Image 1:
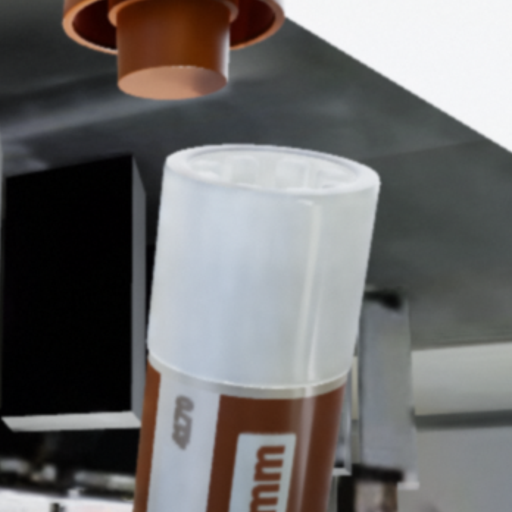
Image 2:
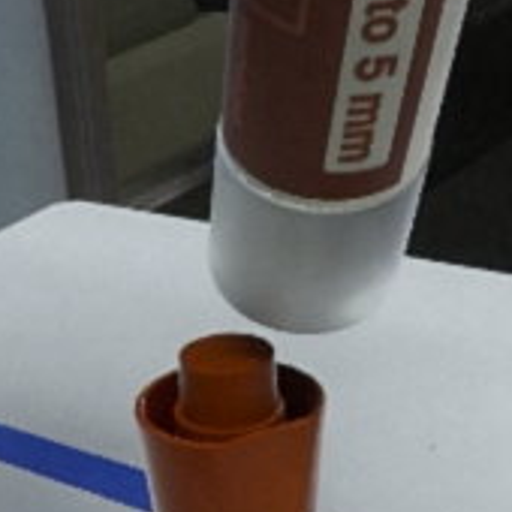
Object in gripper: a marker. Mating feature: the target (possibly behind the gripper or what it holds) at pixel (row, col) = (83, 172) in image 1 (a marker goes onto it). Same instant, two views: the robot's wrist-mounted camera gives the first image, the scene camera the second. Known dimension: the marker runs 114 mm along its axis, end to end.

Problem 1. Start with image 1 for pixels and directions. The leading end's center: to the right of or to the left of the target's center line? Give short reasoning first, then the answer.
Leading end at (271, 167), target at (172, 83)
Gap along the axis ≈ 7.4 mm
Pushed straight on, it lands at (272, 80)
Its miss has a component of 99.8 px to the right
Scale that way ≈ 12.05 px/mm
Offset = 99.8 / 12.05 = 8.3 mm
Answer: Right
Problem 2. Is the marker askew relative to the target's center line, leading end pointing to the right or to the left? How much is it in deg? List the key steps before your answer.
Leading end at (271, 167)
20 mm back along its center line: (243, 391)
If it were straight, that would be at (270, 404)
The difference has a component of 25.1 px to the left
At about 11.85 px/mm, that's 25.1 / 11.85 = 2.1 mm
Its tail end leans asin(2.1 / 20) = 6° that way, so its leading end points to the right
Answer: 6 deg right
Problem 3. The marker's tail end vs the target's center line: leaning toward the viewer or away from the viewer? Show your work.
If it were straight, the marker would be seen about 75° from end-on
It's seen about 102° from end-on
Its tail end leans 102 - 75 = 27° away from the viewer, so its leading end points toward the viewer
Answer: Away
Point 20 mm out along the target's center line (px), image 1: (170, 317)
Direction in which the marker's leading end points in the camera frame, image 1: [0.04, -0.90, -0.43]
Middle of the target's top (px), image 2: (226, 352)
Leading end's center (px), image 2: (302, 261)
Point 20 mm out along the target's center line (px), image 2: (215, 149)
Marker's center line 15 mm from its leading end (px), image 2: (322, 145)
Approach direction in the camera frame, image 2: [0.12, 0.85, 0.51]
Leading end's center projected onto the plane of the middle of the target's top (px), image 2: (303, 332)
